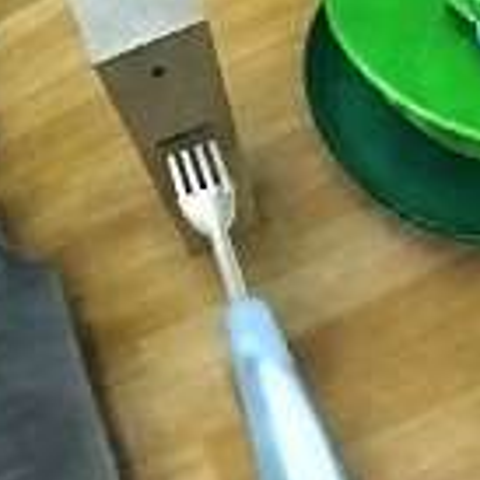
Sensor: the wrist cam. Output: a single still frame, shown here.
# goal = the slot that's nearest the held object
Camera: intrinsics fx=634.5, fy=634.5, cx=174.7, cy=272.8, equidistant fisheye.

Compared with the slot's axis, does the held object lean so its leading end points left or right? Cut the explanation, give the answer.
Right
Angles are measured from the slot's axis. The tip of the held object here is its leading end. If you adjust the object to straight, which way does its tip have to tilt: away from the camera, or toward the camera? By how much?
Away from the camera, 5 degrees
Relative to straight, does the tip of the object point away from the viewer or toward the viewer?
toward
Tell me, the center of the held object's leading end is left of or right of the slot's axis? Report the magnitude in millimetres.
0.7 mm right
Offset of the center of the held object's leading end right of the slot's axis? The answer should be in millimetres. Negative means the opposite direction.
0.7
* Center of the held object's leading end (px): (190, 148)
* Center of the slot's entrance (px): (183, 135)
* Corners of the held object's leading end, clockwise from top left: (165, 155), (215, 138), (215, 140), (166, 157)
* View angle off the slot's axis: 53 deg
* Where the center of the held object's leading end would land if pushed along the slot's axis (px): (187, 140)
